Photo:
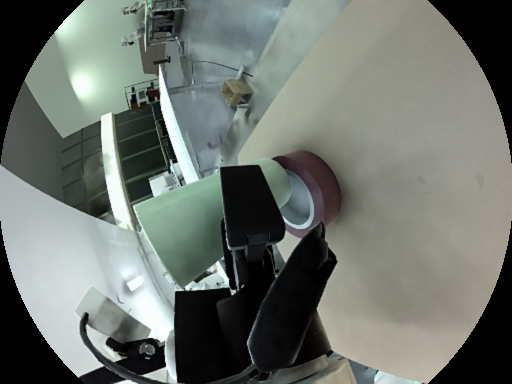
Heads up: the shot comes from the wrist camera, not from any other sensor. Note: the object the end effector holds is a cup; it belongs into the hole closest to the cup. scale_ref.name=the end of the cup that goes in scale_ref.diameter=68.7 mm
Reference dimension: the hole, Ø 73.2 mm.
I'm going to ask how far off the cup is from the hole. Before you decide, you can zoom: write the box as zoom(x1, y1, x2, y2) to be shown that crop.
zoom(120, 60, 380, 320)
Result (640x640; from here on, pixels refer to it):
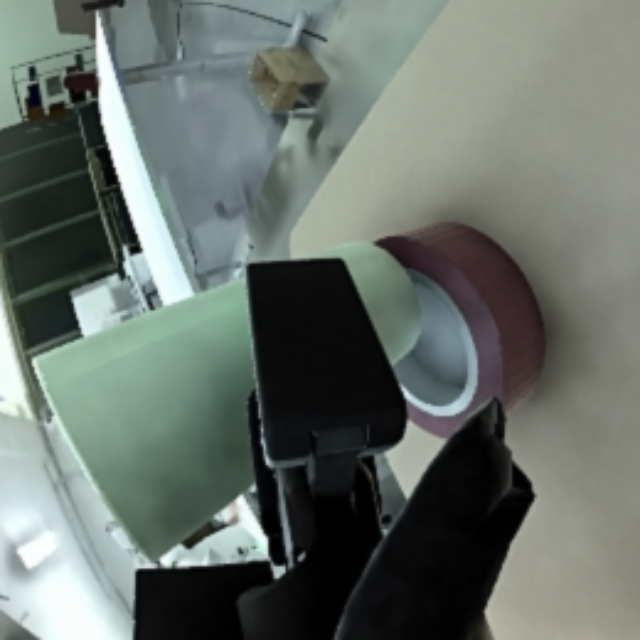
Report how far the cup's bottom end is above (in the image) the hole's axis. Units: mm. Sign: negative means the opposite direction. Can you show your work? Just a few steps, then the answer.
Leading end at (373, 300), hole at (416, 344)
Gap along the axis ≈ 9.4 mm
Pushed straight in, it lands at (386, 294)
Its miss has a component of 58.0 px up in the image
Scale that way ≈ 1.87 px/mm
Offset = 58.0 / 1.87 = 31.0 mm
Final answer: 31.0
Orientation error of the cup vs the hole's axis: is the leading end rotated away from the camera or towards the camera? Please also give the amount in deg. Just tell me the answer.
Away, 8°
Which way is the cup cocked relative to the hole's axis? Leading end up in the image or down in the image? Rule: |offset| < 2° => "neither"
Up
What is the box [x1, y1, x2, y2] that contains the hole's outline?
[373, 278, 468, 406]
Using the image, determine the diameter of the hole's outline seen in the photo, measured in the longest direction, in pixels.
138 px
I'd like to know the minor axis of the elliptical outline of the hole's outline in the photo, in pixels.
80 px
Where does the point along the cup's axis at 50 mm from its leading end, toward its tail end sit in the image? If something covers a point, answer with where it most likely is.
(302, 340)
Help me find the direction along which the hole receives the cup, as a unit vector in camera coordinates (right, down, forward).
[0.82, -0.35, 0.45]
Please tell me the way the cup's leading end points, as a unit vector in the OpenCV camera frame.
[0.71, -0.41, 0.58]
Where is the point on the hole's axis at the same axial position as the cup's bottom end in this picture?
(403, 351)
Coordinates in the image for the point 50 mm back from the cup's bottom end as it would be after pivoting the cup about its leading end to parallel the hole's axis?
(291, 334)
